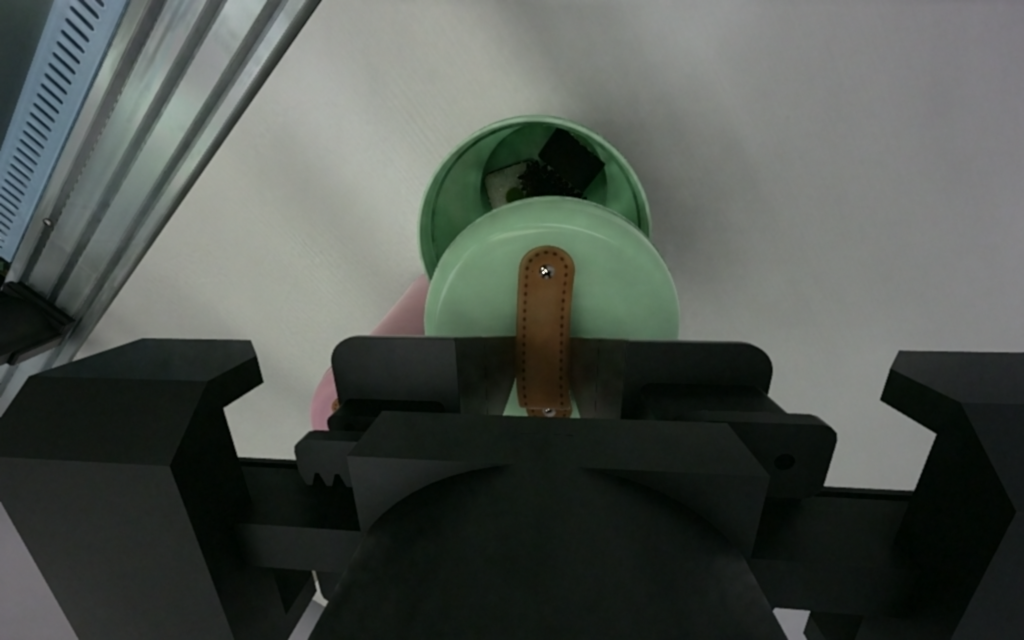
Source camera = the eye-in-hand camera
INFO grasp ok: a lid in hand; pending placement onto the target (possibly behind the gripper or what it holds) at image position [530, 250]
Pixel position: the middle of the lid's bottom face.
[547, 322]

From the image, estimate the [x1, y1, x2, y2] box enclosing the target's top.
[416, 116, 652, 348]

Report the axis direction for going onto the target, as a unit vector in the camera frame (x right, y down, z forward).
[0.11, -0.47, 0.87]

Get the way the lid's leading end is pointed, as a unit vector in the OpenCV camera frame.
[0.09, -0.43, 0.90]

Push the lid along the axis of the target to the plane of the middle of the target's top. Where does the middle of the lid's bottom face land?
[548, 315]

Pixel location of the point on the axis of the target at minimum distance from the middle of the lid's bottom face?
[529, 255]

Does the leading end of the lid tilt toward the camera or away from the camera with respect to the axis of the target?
Away

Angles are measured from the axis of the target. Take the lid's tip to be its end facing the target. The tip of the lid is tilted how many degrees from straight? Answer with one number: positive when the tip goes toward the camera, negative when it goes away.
-2.8°

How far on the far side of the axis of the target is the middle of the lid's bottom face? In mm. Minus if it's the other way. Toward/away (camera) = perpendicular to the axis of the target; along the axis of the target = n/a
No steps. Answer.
31.3

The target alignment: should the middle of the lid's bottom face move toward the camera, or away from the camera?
Toward

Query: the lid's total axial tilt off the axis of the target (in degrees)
3.0
